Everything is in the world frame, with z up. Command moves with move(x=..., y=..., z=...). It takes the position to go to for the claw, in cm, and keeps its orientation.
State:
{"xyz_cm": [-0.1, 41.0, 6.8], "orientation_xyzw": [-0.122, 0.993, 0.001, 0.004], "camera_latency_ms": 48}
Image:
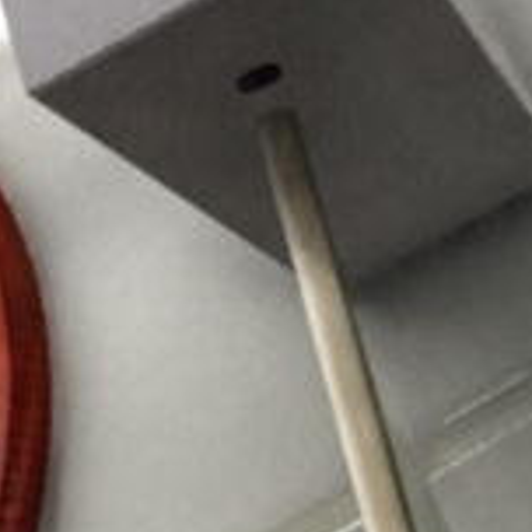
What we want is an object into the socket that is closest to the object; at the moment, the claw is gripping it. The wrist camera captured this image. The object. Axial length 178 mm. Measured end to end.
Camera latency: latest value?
48 ms
